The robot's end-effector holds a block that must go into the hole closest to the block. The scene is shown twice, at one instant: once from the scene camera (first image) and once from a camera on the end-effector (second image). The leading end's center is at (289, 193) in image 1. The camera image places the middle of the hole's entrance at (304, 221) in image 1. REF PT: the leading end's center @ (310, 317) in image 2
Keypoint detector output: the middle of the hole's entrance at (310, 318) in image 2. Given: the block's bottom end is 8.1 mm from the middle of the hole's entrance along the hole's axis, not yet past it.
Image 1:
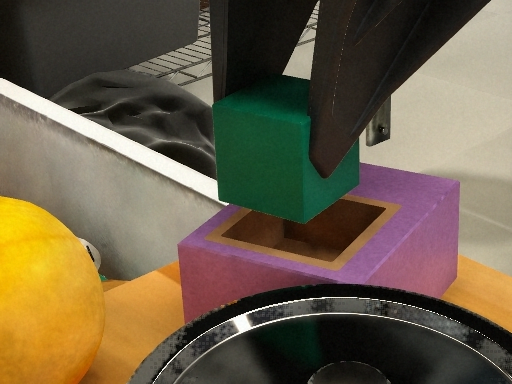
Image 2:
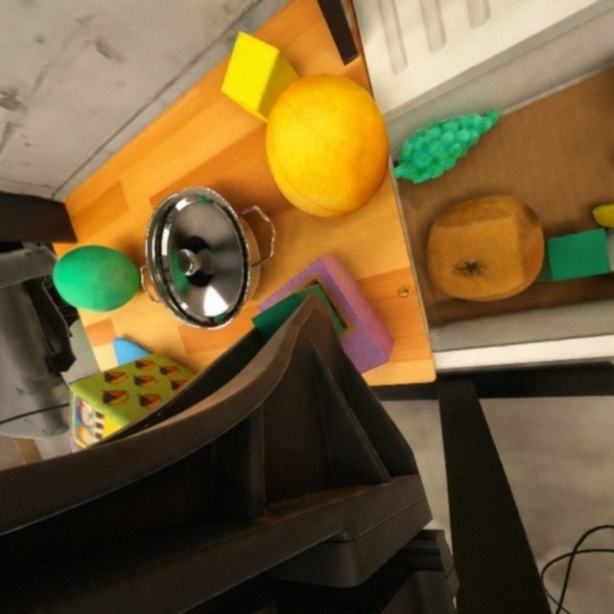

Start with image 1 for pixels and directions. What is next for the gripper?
Twist the block 5° counterclockwise, as seen from its back end. Shift the block 3.9 mm right and 2.3 mm towards the camera. Then push it straight in.

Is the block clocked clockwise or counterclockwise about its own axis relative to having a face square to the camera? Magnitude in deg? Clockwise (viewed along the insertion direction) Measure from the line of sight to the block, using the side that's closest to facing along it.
Clockwise, 35°
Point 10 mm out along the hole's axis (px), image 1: (303, 189)
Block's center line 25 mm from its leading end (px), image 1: (286, 109)
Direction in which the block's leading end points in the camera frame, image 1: [0.05, 0.90, 0.43]
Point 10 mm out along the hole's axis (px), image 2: (303, 322)
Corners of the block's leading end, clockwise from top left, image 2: (279, 306), (318, 283), (344, 330), (302, 349)
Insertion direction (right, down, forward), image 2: [0.41, -0.21, 0.89]
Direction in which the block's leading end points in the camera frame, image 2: [0.41, -0.22, 0.89]
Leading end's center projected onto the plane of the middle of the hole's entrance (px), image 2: (315, 314)
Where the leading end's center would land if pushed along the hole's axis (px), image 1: (290, 218)
